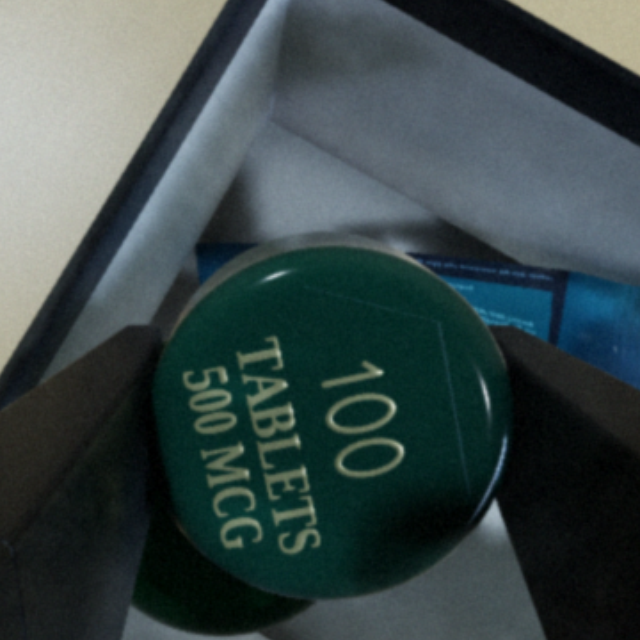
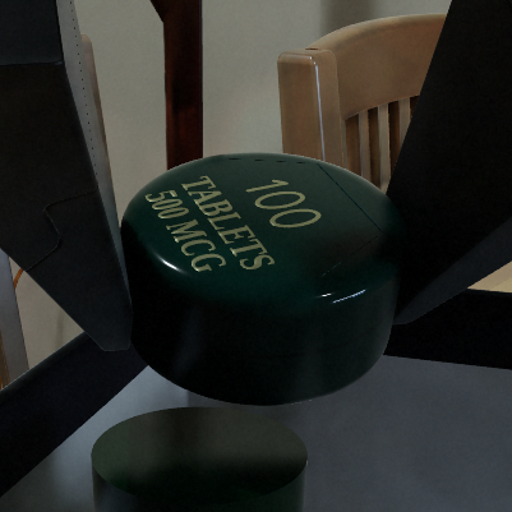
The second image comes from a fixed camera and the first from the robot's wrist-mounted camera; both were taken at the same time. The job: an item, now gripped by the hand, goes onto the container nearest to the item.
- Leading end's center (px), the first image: (321, 387)
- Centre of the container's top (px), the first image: (228, 496)
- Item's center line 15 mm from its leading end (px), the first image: (331, 426)
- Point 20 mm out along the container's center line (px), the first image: (230, 516)
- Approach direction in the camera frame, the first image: [-0.10, 0.12, 0.99]
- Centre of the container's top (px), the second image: (199, 451)
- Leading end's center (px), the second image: (257, 321)
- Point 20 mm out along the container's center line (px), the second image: (199, 317)
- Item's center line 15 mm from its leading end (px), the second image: (263, 234)
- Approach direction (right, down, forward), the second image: [0.00, 0.86, 0.50]
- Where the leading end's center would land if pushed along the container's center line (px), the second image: (255, 404)
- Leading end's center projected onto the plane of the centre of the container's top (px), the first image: (310, 388)

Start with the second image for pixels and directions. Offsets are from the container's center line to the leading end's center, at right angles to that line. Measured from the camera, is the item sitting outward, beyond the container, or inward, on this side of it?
Outward

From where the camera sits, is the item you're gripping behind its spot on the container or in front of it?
Behind

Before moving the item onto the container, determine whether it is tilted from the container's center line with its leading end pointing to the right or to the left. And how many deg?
Left, 1°

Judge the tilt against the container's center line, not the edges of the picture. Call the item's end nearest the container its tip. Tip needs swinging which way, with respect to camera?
Toward the camera.

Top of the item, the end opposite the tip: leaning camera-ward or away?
Camera-ward

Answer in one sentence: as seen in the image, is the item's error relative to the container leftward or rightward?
Its error is rightward.

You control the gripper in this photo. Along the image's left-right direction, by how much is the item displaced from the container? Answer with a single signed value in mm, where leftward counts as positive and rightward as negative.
-8.3 mm

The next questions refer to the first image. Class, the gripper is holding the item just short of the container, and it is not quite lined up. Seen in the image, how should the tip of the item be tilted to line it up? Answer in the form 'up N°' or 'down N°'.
down 17°

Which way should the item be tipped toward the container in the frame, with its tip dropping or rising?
dropping
